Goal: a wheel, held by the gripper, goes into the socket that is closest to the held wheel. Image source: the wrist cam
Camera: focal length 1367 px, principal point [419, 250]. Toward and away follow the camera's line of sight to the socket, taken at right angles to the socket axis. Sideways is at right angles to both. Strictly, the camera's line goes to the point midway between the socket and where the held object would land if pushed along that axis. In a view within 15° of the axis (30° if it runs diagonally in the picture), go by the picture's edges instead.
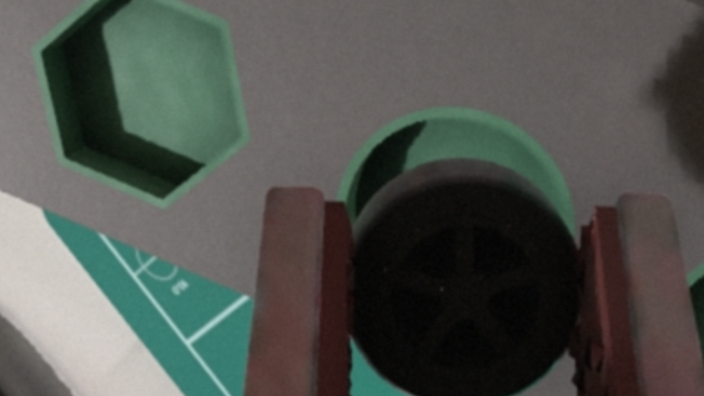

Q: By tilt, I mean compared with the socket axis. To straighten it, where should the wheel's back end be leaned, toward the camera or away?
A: It should be leaned away from the camera.
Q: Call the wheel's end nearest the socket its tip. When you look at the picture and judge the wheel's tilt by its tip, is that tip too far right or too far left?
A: The tip is too far left.
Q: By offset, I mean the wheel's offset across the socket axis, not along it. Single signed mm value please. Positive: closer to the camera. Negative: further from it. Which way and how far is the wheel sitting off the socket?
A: 6.1
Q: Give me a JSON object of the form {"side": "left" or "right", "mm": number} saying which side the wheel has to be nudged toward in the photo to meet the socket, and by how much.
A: {"side": "left", "mm": 2.6}
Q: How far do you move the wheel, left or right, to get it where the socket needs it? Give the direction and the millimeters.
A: 2.6 mm left
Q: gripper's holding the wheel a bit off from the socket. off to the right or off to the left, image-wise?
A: to the right
